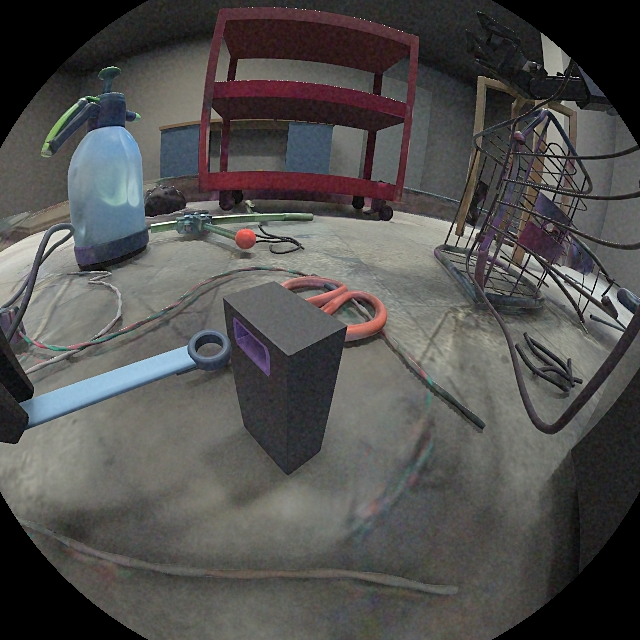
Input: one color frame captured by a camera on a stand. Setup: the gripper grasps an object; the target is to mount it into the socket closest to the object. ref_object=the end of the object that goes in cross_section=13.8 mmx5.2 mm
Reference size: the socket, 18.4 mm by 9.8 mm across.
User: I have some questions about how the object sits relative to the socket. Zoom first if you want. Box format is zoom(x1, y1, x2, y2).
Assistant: zoom(90, 240, 330, 480)
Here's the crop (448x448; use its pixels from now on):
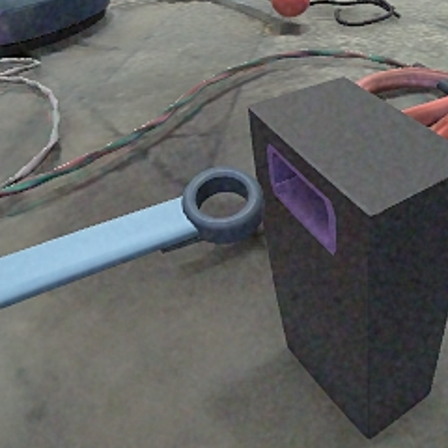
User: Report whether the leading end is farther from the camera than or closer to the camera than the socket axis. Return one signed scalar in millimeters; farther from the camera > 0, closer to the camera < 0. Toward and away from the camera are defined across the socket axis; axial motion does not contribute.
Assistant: 0.9
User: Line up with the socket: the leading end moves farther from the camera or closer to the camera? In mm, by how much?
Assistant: 0.9 mm closer
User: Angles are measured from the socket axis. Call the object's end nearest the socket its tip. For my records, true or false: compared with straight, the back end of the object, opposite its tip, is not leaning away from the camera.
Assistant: False
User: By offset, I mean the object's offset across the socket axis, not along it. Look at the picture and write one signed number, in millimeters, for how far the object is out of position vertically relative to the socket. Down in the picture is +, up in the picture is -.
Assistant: -3.5 mm
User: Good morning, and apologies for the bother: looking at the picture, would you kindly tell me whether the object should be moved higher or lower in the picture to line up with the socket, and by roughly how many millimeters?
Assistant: Lower, by 3.5 mm
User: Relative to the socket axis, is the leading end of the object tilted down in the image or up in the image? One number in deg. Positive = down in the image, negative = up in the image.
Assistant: 4
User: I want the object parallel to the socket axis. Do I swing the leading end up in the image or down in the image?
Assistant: up
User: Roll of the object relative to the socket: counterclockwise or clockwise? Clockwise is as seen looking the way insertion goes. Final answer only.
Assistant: clockwise
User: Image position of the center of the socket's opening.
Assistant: (298, 197)
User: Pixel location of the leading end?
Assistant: (260, 191)
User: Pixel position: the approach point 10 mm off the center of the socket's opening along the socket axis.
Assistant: (248, 219)
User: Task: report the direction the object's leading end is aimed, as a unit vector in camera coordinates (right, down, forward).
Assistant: [0.78, -0.28, 0.56]
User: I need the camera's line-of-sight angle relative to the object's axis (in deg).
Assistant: 77
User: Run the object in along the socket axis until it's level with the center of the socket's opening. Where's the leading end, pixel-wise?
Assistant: (289, 179)
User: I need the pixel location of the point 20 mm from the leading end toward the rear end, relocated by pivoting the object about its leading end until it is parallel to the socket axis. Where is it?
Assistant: (152, 236)
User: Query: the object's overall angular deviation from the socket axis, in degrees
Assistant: 6
